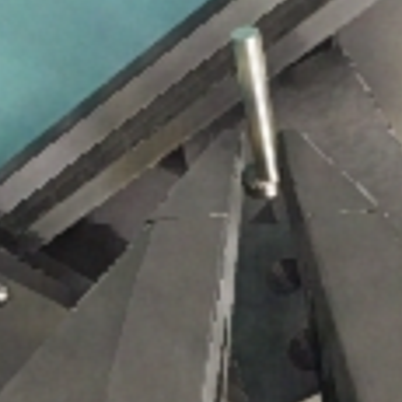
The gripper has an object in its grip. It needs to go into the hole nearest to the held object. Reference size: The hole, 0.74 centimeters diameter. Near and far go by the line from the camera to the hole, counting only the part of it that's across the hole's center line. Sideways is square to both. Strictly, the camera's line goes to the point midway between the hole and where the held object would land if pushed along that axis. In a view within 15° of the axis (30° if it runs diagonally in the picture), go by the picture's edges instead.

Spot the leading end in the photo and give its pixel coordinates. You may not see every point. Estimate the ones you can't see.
[263, 186]
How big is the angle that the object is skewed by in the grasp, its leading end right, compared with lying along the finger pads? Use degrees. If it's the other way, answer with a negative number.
7
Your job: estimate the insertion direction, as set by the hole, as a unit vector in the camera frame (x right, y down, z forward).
[0.37, 0.76, 0.54]
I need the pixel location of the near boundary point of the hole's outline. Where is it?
[294, 292]
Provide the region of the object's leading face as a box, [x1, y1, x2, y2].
[242, 172, 284, 200]
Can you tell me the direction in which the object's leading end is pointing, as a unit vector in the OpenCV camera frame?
[0.14, 0.89, 0.44]
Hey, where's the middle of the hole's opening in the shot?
[285, 276]
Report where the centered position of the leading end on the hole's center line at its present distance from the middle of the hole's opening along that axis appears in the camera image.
[238, 197]
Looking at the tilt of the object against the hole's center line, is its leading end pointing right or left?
Left
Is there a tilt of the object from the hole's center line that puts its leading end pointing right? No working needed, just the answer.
No
